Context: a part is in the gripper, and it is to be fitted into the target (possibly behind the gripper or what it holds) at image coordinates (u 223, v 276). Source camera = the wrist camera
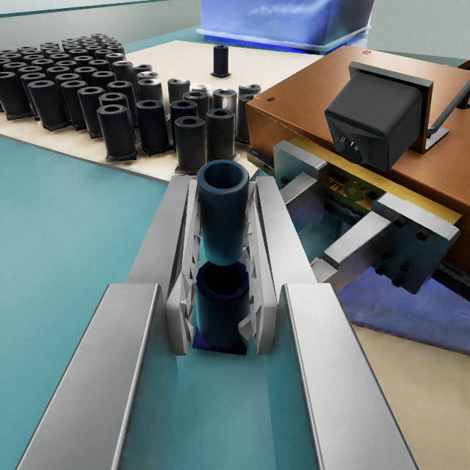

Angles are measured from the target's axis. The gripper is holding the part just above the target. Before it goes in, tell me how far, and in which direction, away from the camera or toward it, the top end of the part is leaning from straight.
11 degrees, toward the camera

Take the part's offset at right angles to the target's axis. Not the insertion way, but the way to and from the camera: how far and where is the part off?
4.1 mm too far from the camera
